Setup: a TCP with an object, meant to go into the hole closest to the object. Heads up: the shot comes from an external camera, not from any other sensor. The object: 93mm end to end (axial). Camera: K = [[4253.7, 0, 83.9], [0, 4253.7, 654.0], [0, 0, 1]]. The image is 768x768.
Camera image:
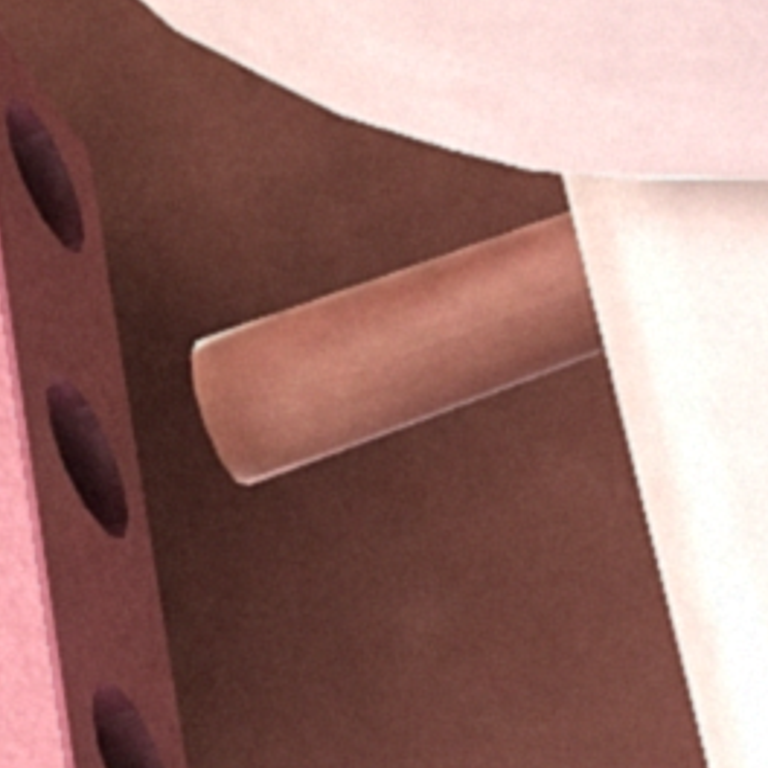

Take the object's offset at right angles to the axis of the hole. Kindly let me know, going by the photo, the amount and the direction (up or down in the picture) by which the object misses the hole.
Down, 0.7 mm
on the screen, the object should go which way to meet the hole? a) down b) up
b
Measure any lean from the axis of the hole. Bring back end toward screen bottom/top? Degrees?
Toward screen top, 3°
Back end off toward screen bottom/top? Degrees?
Toward screen bottom, 3°
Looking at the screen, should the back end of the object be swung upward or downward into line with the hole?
upward
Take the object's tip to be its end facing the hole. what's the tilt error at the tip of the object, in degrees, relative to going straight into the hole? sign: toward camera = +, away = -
-2°
